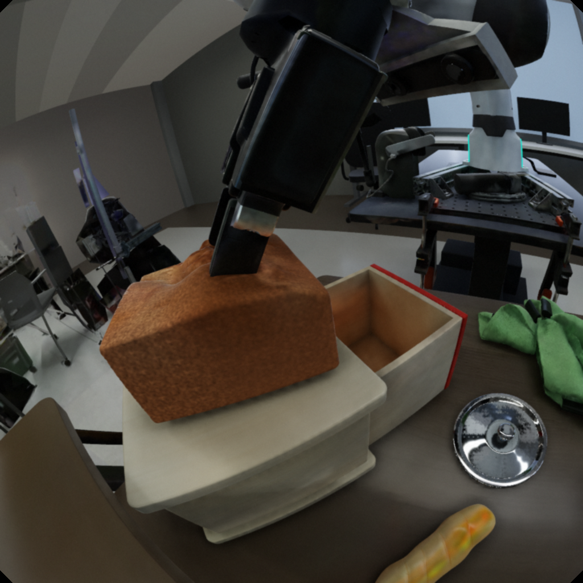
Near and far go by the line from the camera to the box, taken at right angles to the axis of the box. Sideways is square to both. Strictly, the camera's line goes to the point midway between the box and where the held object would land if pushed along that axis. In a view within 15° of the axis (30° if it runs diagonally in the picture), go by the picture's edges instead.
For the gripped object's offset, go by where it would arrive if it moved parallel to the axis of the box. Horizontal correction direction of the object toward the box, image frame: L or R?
L
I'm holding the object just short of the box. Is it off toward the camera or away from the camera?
It's off away from the camera.
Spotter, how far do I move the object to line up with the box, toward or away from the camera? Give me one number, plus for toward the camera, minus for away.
+9.8 mm
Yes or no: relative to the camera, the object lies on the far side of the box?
Yes
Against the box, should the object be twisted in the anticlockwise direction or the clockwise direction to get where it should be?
anticlockwise
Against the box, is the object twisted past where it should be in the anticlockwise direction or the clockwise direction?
clockwise
